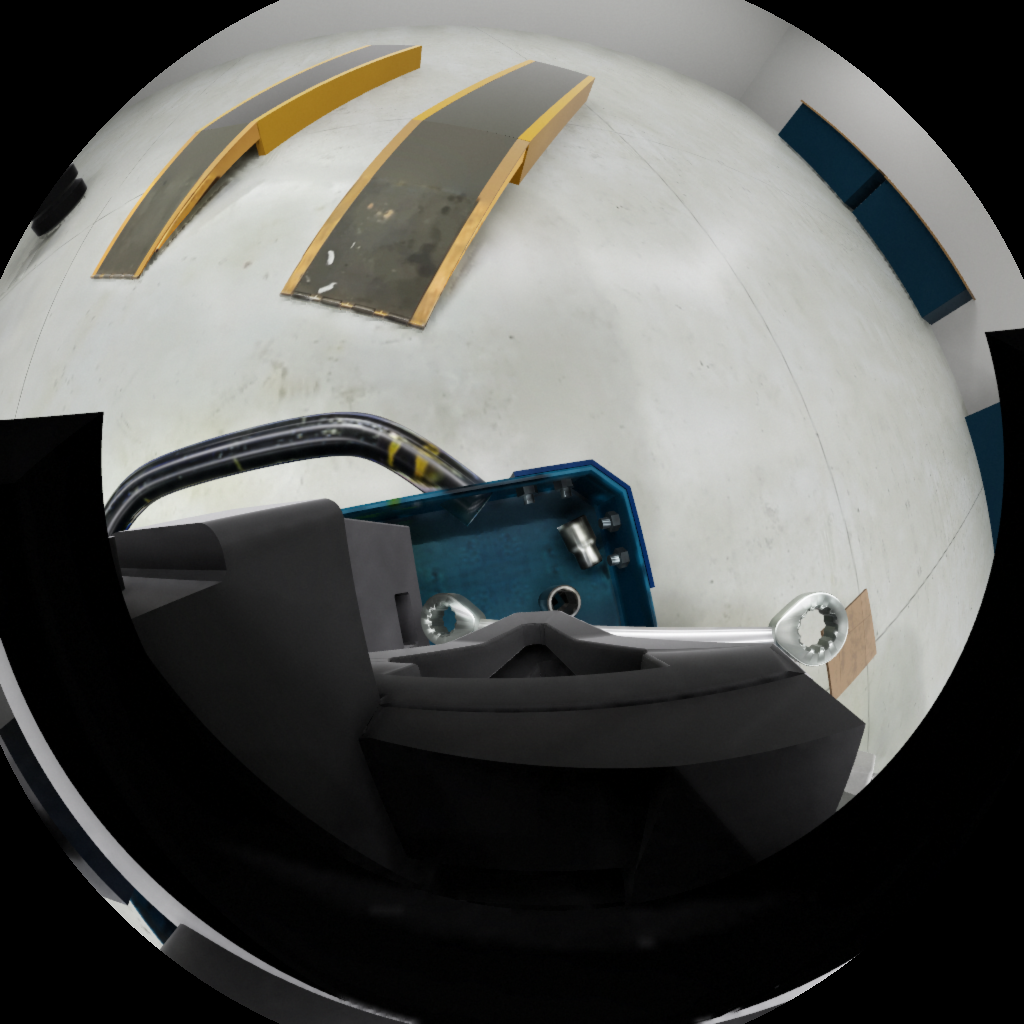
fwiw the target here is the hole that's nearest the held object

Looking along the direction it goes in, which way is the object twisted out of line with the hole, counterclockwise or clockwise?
It's twisted 8° clockwise out of line.
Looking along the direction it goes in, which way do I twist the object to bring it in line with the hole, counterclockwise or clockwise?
Twist it 8° counterclockwise.
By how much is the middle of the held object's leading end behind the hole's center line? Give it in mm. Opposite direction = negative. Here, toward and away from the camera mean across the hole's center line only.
-0.4
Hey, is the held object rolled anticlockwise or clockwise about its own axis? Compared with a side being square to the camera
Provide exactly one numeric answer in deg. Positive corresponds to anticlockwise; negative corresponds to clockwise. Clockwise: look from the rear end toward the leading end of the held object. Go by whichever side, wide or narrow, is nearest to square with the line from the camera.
5
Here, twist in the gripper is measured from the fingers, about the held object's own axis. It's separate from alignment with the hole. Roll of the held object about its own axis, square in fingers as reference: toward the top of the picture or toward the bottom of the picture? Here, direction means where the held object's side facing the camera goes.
up
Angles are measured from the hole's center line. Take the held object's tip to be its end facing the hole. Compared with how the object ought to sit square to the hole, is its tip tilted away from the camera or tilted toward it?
Away from the camera
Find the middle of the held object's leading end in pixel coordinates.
(426, 617)
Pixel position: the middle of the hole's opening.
(406, 619)
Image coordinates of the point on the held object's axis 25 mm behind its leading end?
(494, 624)
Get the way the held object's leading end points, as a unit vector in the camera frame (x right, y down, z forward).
[-0.92, 0.04, 0.40]
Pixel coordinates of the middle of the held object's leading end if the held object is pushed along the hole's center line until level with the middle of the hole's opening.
(406, 619)
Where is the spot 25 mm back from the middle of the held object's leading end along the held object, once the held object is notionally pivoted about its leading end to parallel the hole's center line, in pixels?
(497, 607)
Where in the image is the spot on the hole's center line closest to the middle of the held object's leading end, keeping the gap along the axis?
(427, 617)
